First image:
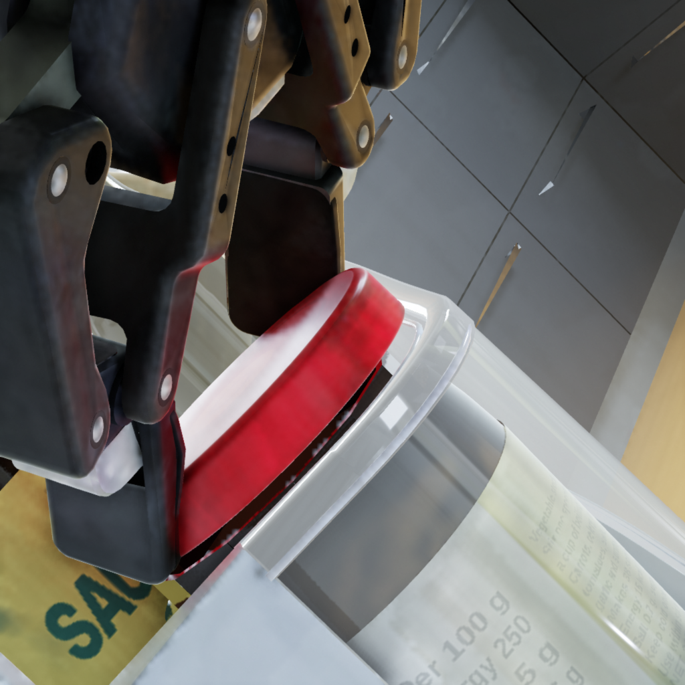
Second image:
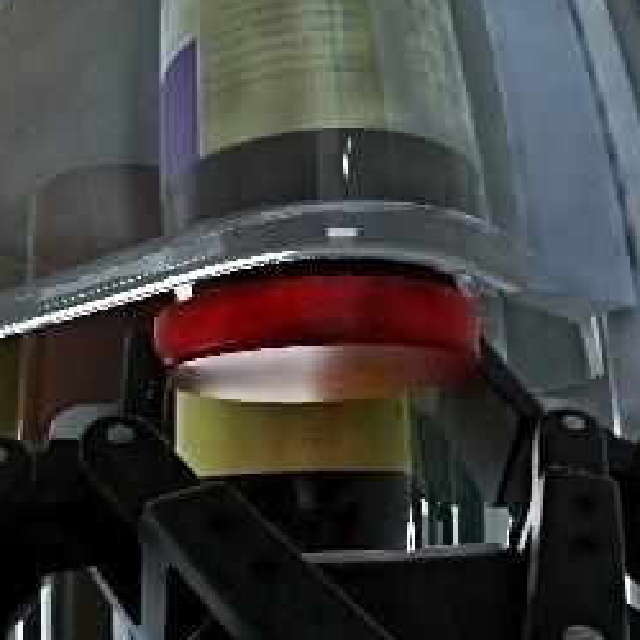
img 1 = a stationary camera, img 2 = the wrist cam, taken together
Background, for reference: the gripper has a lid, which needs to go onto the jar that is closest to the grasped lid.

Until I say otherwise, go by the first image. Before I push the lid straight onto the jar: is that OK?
No. Move the lid 4.3 mm down in the image. Then guide it straight on.
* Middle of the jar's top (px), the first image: (265, 461)
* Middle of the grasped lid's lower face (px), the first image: (275, 436)
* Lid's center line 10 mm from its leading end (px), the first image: (234, 396)
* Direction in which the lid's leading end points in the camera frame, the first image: [0.70, 0.70, 0.15]
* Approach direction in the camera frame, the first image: [0.71, 0.69, 0.16]
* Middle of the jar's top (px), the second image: (330, 319)
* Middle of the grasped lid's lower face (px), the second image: (315, 324)
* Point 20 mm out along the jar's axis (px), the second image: (335, 417)
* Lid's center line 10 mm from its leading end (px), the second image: (317, 373)
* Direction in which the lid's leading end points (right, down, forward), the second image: [0.02, -0.95, 0.30]
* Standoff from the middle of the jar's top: 1.7 mm
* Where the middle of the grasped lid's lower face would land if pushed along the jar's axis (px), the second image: (315, 316)
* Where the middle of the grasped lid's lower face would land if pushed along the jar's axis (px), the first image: (282, 442)
